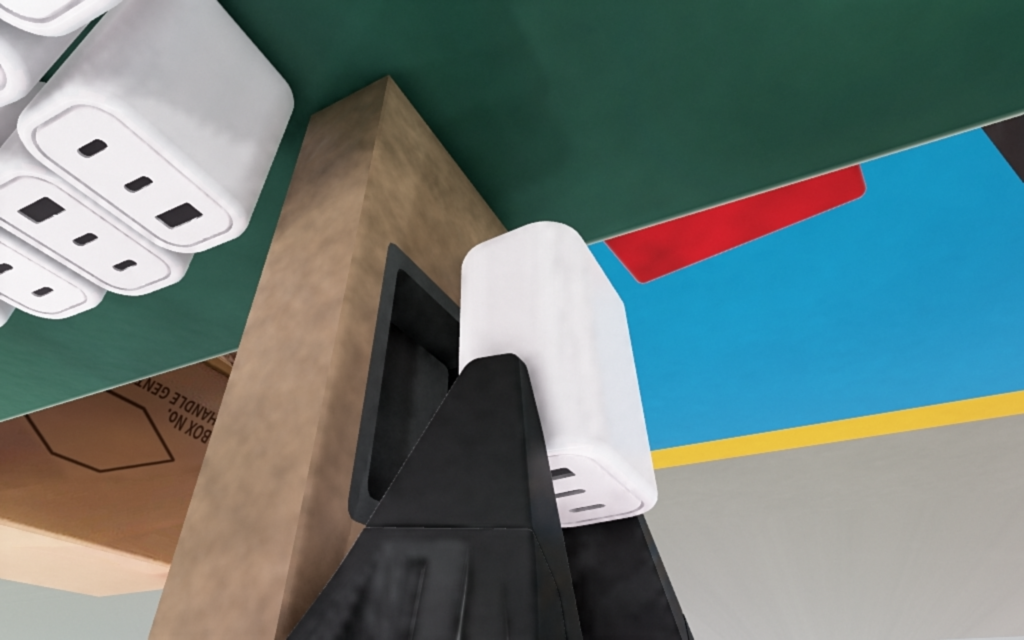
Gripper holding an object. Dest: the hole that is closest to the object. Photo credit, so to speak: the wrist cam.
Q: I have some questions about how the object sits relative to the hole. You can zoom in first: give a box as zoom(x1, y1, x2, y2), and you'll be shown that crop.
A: zoom(170, 40, 770, 640)
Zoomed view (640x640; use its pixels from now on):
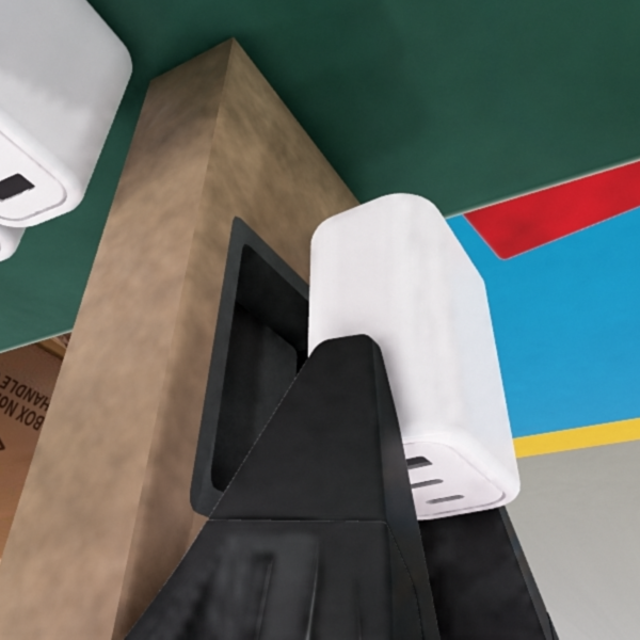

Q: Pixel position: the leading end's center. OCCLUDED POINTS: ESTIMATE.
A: [347, 379]

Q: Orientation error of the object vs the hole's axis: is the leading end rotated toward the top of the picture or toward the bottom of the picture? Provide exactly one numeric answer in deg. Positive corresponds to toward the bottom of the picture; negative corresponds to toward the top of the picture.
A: 2

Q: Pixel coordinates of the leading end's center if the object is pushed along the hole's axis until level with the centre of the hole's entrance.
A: [288, 393]

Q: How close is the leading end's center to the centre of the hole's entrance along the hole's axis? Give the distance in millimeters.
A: 15.2 mm

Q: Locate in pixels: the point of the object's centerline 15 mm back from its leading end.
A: [411, 360]

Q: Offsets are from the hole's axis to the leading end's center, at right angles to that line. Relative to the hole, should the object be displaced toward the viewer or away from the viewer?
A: Away from the viewer

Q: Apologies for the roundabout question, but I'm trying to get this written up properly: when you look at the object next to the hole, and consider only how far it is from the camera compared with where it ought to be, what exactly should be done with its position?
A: Move it farther from the camera

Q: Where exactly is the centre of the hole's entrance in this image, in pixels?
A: [294, 394]

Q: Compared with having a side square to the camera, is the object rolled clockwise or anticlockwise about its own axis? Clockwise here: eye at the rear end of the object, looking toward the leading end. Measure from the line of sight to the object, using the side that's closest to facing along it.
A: Clockwise

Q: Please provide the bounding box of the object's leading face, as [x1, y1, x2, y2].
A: [297, 240, 391, 521]

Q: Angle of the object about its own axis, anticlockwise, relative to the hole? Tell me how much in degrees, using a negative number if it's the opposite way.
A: 0

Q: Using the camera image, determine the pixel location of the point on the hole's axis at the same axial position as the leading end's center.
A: [352, 379]

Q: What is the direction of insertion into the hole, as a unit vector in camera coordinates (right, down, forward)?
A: [-0.89, 0.26, 0.38]

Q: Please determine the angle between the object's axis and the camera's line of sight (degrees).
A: 65
